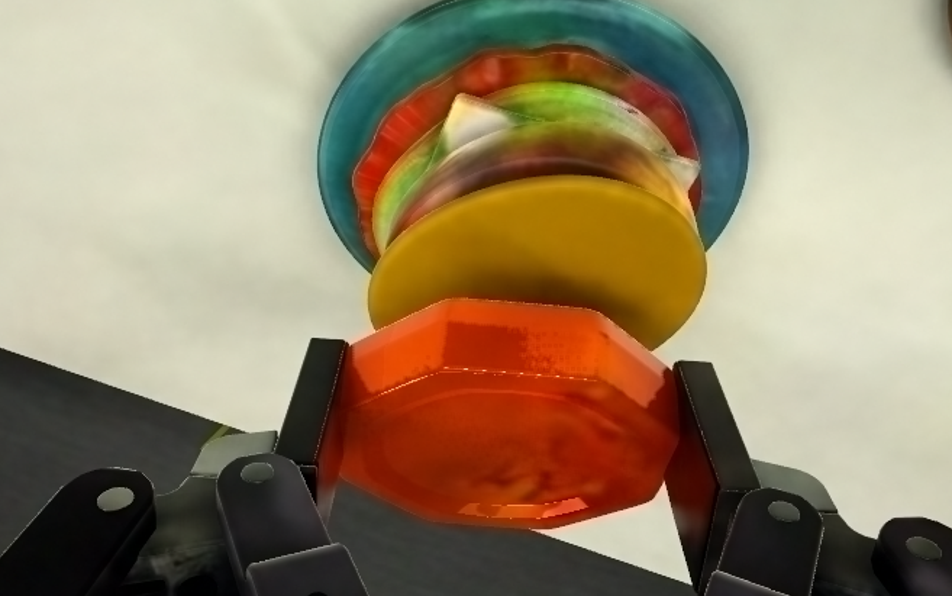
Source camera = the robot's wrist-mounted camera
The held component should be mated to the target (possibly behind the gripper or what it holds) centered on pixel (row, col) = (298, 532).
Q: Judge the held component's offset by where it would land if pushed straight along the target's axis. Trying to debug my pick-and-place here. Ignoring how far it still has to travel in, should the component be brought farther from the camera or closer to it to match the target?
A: Closer
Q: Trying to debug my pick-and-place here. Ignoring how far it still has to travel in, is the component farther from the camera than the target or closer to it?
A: Farther
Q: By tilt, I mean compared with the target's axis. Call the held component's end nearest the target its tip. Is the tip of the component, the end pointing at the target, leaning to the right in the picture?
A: Yes
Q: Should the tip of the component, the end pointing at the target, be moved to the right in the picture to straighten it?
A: No
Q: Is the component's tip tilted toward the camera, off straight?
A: Yes.
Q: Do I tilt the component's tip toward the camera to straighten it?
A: No.
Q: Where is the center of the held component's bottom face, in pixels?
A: (505, 391)
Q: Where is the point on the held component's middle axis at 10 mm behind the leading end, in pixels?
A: (503, 437)
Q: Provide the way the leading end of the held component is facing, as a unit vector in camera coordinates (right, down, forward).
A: [0.05, -0.78, 0.62]
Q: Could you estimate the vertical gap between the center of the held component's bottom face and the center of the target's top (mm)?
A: 21
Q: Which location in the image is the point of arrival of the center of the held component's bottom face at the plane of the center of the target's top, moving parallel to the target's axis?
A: (504, 311)
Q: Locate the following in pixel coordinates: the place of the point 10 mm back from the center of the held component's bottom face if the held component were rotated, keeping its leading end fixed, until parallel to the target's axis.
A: (505, 433)
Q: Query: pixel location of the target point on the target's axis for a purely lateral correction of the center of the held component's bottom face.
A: (535, 377)
